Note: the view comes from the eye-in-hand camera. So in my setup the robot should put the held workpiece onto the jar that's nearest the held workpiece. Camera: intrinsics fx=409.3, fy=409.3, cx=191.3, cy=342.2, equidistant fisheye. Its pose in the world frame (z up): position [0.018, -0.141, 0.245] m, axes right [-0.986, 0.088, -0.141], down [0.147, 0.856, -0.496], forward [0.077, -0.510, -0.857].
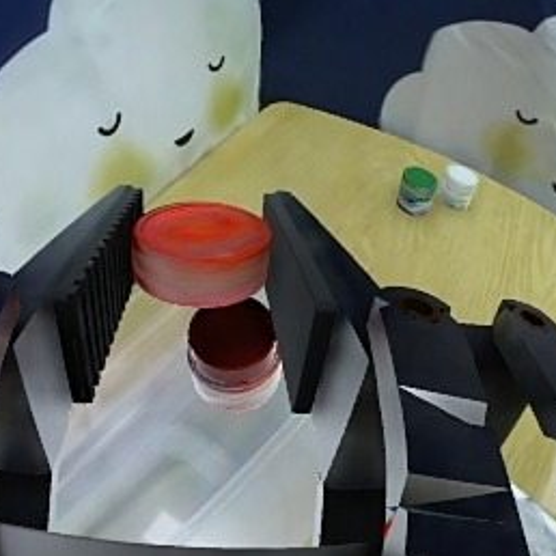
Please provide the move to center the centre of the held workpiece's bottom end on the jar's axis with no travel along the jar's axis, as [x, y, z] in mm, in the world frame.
[-6.2, 0.3, 0.0]

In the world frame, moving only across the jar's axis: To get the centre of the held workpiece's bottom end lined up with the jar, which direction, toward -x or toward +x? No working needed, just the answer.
-x

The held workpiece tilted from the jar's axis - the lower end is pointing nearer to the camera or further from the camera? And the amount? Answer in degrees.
17° nearer

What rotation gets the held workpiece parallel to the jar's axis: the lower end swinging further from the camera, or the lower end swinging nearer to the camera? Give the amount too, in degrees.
17° further

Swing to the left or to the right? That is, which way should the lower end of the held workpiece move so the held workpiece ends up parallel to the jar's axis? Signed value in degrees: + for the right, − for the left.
+10

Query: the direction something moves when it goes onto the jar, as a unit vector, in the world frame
[0.00, 0.00, -1.00]

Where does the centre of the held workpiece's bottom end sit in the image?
(200, 268)

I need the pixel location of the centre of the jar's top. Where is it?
(232, 330)

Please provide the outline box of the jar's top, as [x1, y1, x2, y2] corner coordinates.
[188, 294, 277, 370]

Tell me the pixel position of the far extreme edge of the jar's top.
(226, 294)

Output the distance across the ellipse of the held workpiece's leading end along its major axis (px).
135

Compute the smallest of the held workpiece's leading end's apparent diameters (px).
71

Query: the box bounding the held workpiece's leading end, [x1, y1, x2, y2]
[132, 237, 267, 309]

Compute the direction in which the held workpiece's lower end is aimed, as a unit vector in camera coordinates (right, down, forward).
[-0.01, 0.74, 0.67]

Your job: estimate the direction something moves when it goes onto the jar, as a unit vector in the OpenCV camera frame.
[0.14, 0.50, 0.86]

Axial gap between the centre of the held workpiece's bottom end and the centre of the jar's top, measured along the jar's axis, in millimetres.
31.1 mm

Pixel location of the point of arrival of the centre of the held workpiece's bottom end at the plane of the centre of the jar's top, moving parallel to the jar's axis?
(212, 332)
